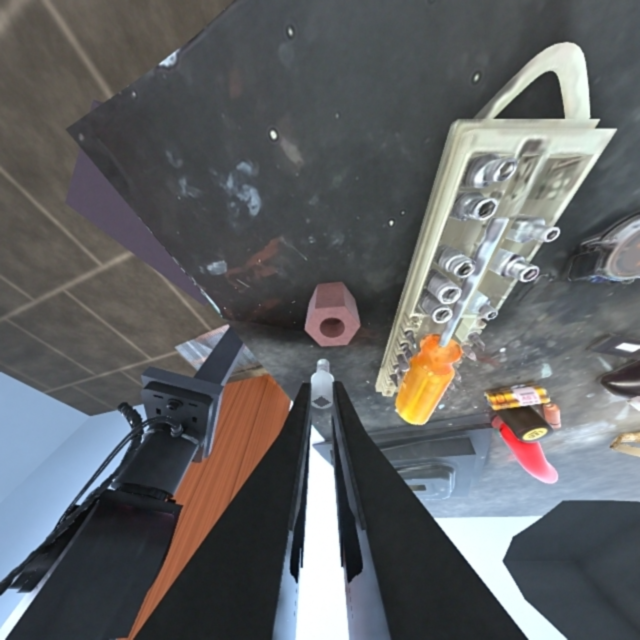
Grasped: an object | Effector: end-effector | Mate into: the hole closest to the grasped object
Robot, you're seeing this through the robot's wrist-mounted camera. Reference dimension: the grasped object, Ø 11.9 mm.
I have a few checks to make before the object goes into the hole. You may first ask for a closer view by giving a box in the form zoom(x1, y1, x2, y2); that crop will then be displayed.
zoom(260, 290, 400, 430)
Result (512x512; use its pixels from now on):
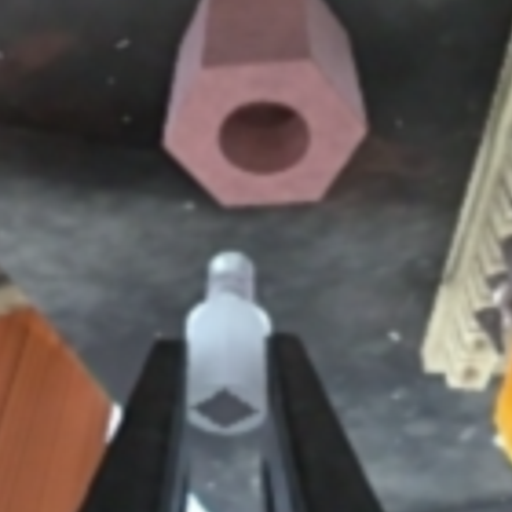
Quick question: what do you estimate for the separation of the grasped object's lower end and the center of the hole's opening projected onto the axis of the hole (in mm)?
25 mm
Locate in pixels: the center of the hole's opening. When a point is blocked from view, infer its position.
[264, 139]
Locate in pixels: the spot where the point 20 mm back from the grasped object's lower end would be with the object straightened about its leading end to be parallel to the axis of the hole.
[227, 378]
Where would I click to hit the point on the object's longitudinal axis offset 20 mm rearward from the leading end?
[226, 376]
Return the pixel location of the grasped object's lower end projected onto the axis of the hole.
[265, 239]
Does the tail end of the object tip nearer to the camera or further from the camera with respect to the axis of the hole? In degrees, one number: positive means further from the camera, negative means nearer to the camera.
-1
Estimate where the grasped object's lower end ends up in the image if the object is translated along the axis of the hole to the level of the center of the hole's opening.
[234, 165]
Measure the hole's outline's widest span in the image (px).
94 px
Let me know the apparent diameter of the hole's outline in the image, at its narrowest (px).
74 px
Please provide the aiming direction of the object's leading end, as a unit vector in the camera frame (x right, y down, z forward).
[0.05, -0.56, 0.83]
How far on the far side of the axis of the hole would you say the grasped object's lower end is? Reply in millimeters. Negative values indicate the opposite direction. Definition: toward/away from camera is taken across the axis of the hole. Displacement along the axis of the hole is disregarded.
6
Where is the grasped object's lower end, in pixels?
[231, 266]
